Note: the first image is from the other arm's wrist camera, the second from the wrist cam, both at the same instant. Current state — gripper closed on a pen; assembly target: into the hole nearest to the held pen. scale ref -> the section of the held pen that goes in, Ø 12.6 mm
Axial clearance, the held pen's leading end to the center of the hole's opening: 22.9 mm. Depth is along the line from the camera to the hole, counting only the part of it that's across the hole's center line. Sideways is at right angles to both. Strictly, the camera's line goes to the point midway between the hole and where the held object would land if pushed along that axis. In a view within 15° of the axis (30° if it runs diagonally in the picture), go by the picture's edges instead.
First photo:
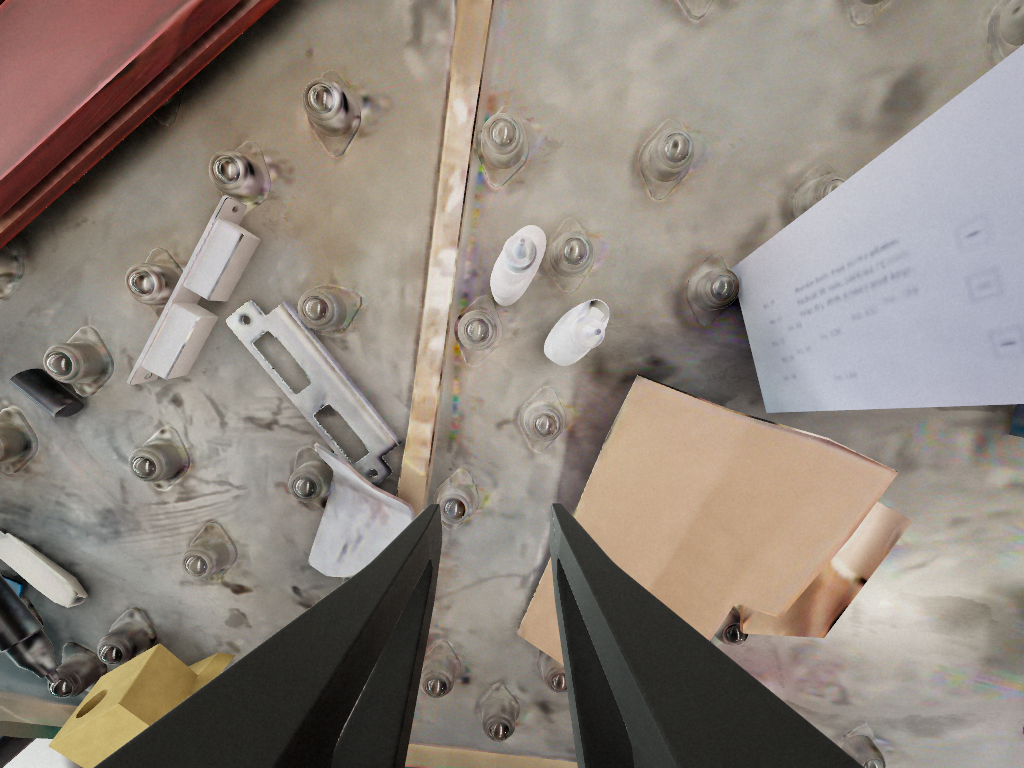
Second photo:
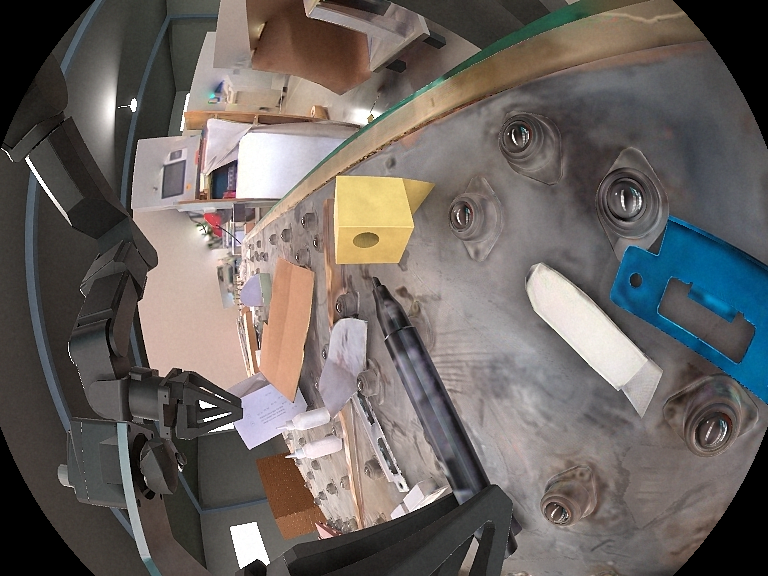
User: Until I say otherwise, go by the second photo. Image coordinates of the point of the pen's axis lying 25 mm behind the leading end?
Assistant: [395, 323]
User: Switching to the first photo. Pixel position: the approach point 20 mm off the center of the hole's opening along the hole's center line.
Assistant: [64, 683]
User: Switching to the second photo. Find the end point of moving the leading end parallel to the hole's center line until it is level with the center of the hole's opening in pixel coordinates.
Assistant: [368, 237]
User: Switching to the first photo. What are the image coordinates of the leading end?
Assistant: [57, 681]
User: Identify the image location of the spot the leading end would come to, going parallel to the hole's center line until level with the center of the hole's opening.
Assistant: [89, 703]
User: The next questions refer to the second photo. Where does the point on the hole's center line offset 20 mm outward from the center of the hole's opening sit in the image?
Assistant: [370, 274]
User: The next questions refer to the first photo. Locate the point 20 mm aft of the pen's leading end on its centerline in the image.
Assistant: [34, 654]
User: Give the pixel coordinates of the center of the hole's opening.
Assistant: [92, 703]
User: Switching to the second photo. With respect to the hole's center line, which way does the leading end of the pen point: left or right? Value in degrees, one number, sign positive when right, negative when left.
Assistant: -15
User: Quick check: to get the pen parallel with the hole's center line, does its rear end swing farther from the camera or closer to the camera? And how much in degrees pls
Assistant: 1 deg farther
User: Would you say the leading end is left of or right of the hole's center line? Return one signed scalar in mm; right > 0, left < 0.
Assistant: +1
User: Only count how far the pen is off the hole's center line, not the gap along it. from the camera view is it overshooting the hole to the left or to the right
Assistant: to the right
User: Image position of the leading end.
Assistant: [373, 277]
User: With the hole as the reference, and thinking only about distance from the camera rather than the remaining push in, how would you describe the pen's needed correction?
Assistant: Further from the camera
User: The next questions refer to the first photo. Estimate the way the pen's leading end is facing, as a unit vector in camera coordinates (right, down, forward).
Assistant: [0.51, 0.86, 0.10]
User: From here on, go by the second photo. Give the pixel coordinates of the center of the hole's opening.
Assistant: [366, 240]
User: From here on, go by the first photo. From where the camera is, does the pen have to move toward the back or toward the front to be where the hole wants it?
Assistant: front
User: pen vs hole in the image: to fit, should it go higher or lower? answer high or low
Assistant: high
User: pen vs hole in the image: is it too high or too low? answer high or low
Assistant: low
